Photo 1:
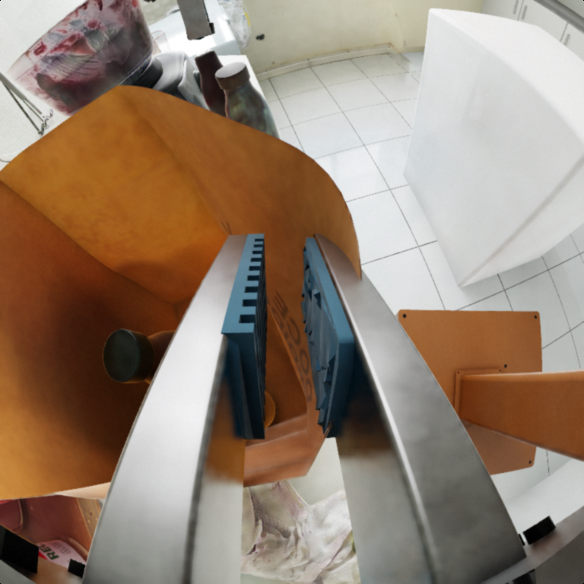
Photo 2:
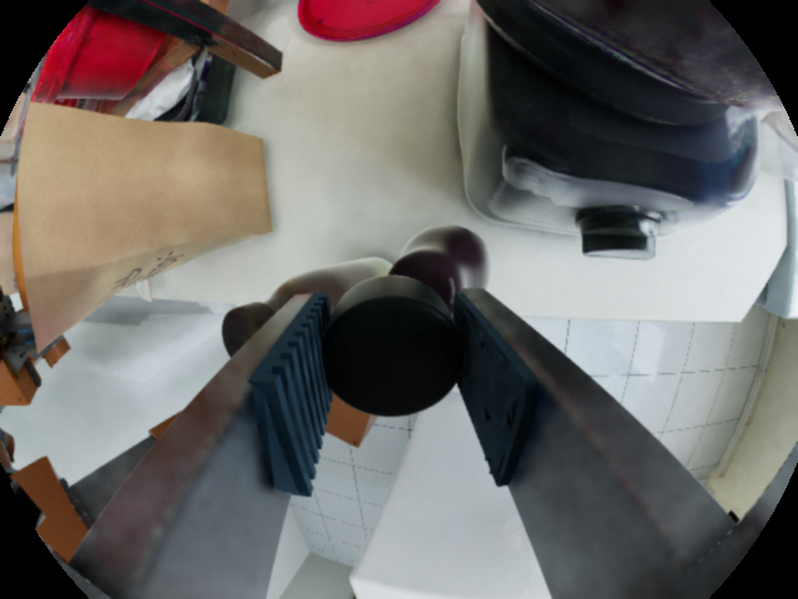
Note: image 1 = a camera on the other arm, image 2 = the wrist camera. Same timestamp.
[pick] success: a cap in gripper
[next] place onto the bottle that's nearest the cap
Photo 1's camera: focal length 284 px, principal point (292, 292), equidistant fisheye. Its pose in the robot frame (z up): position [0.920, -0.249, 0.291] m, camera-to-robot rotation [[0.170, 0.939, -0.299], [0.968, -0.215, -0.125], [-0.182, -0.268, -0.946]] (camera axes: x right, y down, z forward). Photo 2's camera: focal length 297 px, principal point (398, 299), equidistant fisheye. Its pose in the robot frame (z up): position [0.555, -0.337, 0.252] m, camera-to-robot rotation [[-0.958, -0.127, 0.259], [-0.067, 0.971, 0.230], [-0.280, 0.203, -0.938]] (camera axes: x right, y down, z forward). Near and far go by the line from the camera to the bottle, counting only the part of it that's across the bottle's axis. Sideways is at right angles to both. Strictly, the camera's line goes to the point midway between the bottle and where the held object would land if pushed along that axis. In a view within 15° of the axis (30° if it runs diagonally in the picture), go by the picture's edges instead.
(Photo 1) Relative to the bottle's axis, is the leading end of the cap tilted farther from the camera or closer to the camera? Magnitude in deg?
Closer, 18°
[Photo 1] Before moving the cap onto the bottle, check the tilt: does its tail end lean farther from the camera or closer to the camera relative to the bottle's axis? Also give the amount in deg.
Farther, 18°
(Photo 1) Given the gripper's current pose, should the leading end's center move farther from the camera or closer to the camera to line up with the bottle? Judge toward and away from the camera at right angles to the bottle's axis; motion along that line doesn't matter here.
Farther
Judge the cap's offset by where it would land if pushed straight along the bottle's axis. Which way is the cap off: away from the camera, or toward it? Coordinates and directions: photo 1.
toward
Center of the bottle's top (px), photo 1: (203, 53)
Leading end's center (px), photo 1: (201, 36)
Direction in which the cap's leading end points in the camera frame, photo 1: [0.07, 0.60, 0.80]
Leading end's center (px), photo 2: (391, 333)
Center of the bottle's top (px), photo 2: (419, 292)
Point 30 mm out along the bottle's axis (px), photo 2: (391, 316)
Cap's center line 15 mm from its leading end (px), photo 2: (392, 367)
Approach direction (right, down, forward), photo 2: [0.28, -0.20, 0.94]
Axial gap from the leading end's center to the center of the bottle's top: 23 mm
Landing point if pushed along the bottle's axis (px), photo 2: (412, 311)
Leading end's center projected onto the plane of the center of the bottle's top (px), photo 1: (208, 51)
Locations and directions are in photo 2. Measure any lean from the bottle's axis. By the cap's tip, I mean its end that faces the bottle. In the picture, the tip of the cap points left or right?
left
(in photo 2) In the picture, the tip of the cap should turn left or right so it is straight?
right
